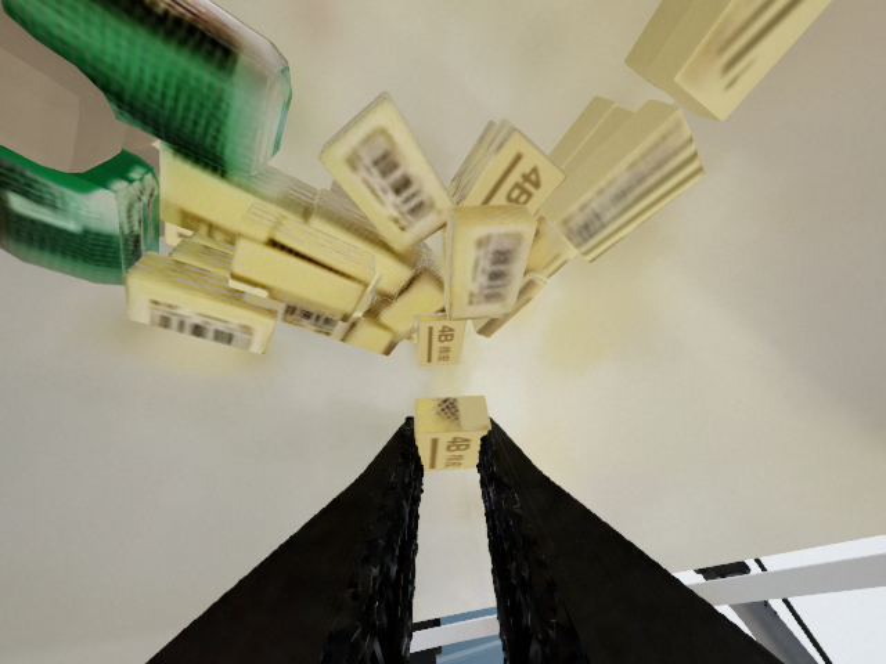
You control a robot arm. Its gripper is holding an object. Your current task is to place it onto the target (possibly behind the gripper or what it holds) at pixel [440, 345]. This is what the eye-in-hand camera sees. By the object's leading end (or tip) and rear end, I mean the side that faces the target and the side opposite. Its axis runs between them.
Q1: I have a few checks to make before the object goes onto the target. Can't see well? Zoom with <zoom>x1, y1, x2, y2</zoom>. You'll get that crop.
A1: <zoom>310, 290, 530, 510</zoom>
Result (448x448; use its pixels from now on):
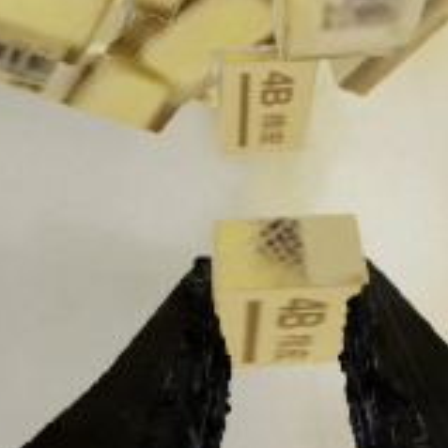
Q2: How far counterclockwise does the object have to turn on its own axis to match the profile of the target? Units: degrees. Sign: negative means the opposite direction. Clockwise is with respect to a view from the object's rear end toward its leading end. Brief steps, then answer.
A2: Across its leading end, its midline runs from (212, 267) to (341, 261)
Matched to the target, that would run from (212, 267) to (340, 261)
So it's rolled about 0°
Answer: 0
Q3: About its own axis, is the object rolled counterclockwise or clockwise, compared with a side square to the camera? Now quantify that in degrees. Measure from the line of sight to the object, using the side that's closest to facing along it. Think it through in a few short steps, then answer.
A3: Across its leading end, its midline runs from (212, 267) to (341, 261)
Square to the camera, that would run from (213, 270) to (341, 257)
So it's rolled about 6° clockwise
Answer: 6° clockwise
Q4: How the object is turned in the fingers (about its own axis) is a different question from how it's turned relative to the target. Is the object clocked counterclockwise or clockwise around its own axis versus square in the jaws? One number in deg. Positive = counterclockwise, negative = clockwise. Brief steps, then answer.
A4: Across its leading end, its midline runs from (212, 267) to (341, 261)
Square in the fingers, that would run from (213, 270) to (341, 258)
So it's rolled about 5° clockwise
Answer: -5
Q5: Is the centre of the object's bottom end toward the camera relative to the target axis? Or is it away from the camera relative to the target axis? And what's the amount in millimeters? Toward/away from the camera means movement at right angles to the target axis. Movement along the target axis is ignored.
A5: 4.0 mm away
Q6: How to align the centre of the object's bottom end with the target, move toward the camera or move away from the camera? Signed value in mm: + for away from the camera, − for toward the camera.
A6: -4.0
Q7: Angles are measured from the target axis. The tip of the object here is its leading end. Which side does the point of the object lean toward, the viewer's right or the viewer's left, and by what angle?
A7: The viewer's right, 3°
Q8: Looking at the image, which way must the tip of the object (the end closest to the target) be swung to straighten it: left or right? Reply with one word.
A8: left
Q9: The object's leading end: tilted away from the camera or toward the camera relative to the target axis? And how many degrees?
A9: 0°
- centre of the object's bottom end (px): (277, 264)
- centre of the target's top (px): (266, 111)
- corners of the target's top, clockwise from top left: (218, 61), (321, 56), (305, 151), (218, 158)
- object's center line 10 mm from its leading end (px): (283, 325)
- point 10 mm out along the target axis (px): (273, 152)
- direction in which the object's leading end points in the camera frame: [-0.08, -0.73, 0.68]
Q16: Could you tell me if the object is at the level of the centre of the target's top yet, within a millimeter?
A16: no
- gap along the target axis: 29.6 mm
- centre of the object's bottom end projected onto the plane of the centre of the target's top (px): (256, 126)
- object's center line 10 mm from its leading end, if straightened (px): (287, 325)
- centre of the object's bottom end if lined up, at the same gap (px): (290, 250)
